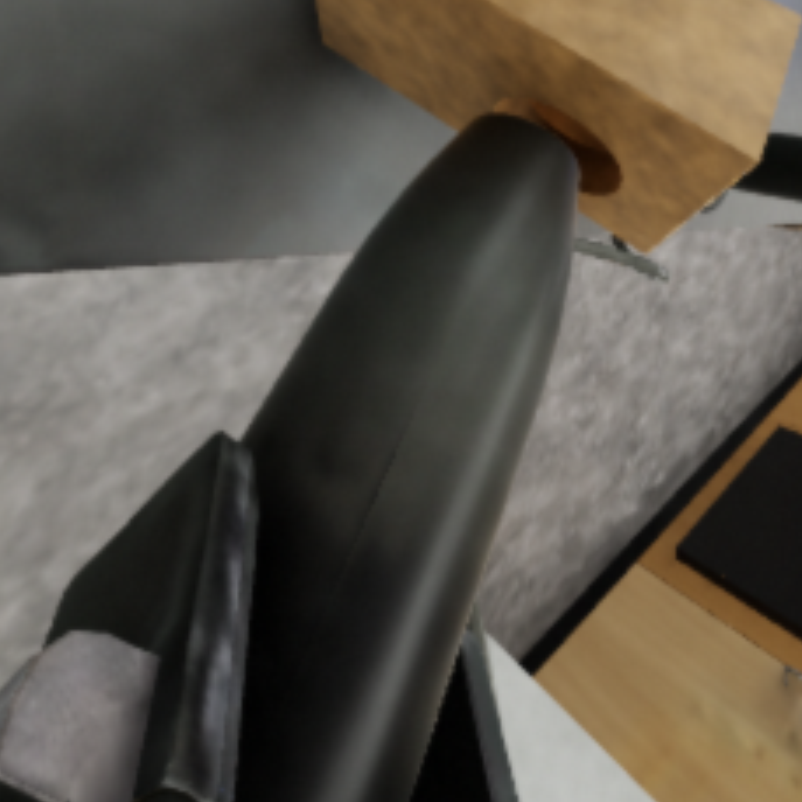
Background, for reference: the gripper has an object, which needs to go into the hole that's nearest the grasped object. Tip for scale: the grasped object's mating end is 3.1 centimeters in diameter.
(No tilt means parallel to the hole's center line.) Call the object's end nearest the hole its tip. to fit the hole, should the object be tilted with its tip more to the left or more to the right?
right

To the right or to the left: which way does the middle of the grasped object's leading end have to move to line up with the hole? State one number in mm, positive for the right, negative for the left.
5.6

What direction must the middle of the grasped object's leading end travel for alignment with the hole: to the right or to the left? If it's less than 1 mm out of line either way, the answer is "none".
right

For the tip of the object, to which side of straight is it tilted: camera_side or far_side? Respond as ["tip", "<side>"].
["tip", "far_side"]
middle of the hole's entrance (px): [555, 147]
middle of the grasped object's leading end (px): [526, 145]
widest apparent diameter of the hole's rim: 149 px
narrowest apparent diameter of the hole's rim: 63 px
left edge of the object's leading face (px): [473, 117]
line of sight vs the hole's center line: 65 deg
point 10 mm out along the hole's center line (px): [532, 187]
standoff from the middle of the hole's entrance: 4.3 mm
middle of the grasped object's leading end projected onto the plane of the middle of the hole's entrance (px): [536, 128]
